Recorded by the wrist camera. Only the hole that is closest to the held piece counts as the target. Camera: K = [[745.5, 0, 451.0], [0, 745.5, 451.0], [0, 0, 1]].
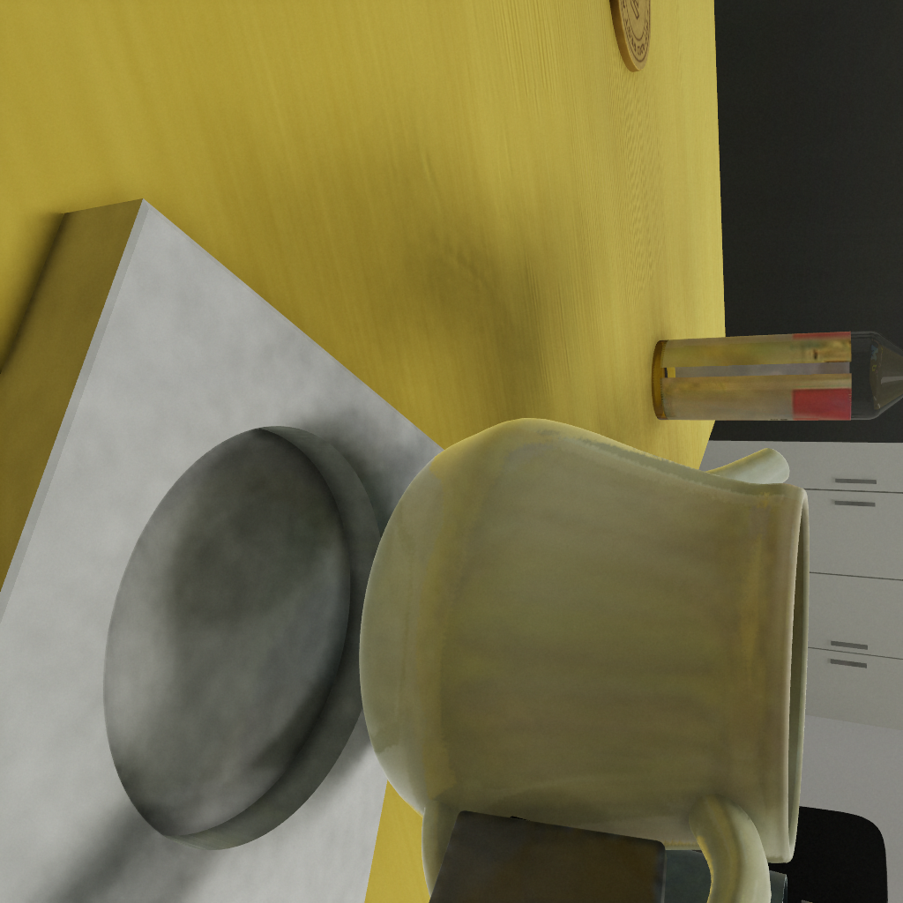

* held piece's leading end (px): (441, 614)
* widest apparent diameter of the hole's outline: 432 px
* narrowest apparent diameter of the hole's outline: 267 px
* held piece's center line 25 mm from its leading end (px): (549, 630)
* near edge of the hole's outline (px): (112, 609)
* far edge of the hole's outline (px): (380, 639)
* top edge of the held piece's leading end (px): (463, 467)
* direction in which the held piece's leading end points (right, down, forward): [-0.88, -0.02, 0.47]
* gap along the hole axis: 26 mm
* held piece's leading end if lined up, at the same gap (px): (385, 644)
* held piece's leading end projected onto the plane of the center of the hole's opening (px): (342, 601)
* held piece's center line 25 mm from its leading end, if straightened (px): (550, 629)
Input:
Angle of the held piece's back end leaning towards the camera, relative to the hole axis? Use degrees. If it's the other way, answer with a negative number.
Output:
1.0
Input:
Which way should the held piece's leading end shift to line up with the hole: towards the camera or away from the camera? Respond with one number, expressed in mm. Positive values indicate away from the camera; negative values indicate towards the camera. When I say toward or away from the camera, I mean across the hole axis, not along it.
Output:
-22
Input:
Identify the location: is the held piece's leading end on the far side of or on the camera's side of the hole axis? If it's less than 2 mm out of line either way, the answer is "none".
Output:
far side
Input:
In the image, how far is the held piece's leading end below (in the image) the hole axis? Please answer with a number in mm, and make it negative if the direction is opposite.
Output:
-8
